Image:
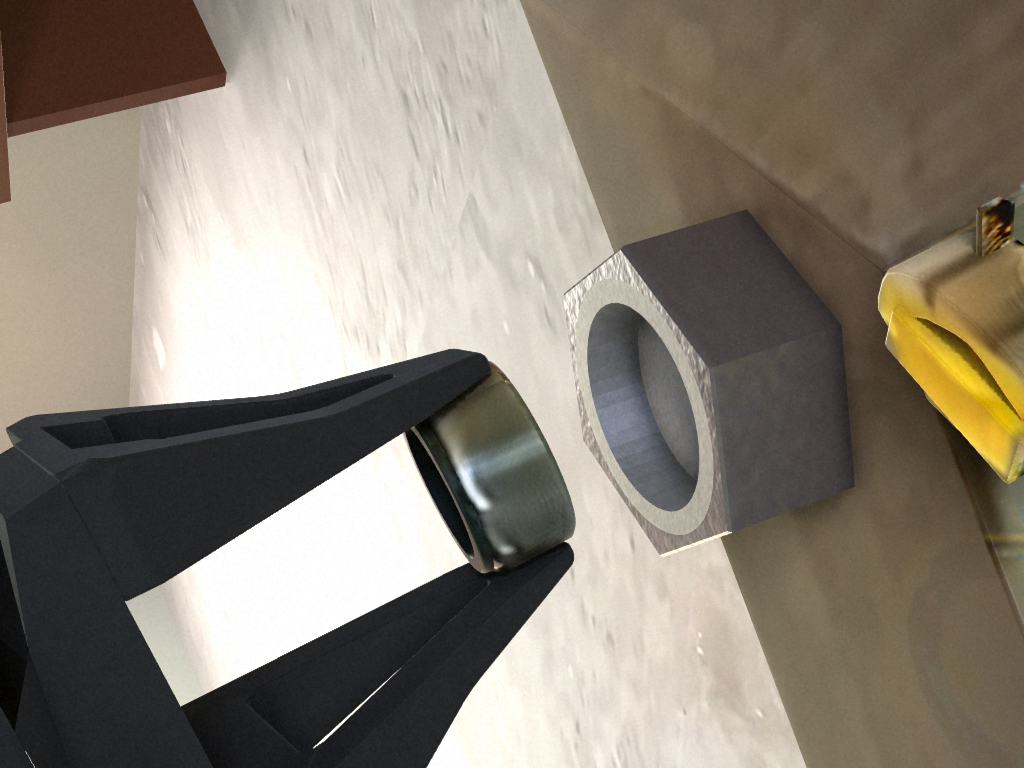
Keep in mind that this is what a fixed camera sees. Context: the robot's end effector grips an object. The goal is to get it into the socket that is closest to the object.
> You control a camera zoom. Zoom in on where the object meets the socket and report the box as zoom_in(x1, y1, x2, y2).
zoom_in(380, 200, 830, 650)
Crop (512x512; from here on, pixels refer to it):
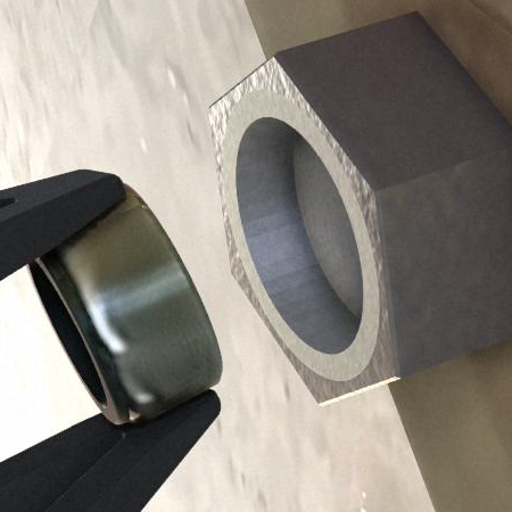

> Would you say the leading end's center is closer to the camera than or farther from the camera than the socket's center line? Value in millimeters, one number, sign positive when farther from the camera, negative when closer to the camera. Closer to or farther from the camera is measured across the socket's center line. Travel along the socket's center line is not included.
10.8
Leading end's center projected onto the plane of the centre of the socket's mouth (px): (269, 246)
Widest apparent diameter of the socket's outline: 248 px
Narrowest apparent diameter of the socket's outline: 105 px
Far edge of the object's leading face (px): (150, 283)
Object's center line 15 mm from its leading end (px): (84, 323)

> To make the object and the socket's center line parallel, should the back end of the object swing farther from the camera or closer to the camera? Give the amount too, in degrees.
Closer, 11 degrees
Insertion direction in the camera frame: [0.89, -0.28, 0.37]
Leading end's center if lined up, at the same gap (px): (194, 270)
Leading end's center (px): (169, 279)
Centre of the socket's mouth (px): (296, 236)
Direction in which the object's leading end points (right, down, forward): [0.88, -0.44, 0.18]

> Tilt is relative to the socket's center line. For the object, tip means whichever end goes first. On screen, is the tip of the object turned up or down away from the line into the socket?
up
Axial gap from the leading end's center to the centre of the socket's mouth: 17.8 mm
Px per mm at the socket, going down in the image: 6.5
